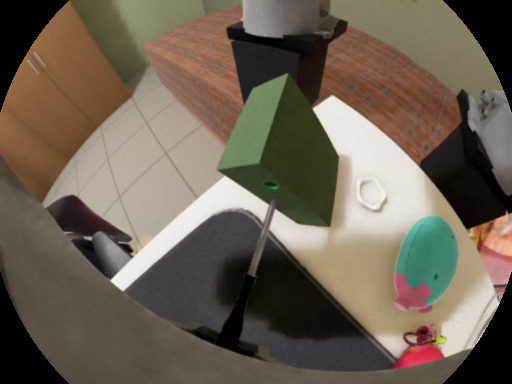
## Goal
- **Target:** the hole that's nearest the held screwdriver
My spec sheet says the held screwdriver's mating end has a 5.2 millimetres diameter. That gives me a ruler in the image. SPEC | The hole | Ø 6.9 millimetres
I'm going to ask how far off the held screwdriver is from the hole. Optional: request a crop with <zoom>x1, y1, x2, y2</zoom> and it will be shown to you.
<zoom>220, 150, 320, 250</zoom>
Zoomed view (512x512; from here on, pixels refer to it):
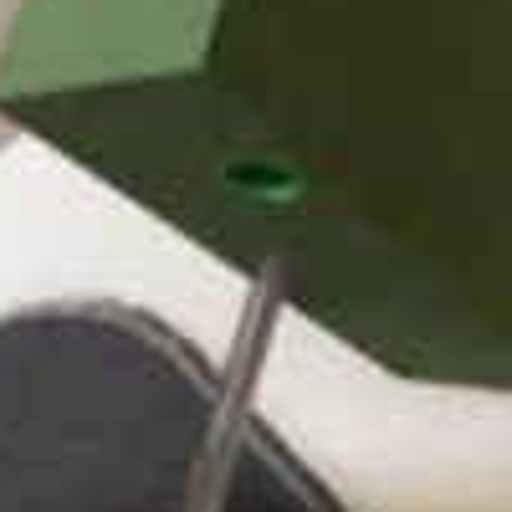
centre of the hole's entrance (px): [261, 180]
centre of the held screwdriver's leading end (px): [280, 245]
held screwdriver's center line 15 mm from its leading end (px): [232, 406]
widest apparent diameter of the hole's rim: 80 px
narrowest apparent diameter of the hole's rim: 30 px
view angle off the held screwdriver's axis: 73°
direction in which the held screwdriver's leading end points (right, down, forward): [0.30, -0.91, 0.29]
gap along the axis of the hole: 3.3 mm
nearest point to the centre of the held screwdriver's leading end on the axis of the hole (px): [251, 215]
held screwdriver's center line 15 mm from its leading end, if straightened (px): [236, 406]
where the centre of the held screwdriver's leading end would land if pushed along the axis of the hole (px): [289, 212]
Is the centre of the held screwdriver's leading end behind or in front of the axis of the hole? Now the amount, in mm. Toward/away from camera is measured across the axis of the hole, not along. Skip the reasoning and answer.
5.6 mm behind
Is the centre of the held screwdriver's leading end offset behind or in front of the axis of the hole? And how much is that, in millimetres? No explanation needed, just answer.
5.6 mm behind
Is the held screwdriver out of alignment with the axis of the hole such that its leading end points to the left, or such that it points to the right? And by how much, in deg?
1° right
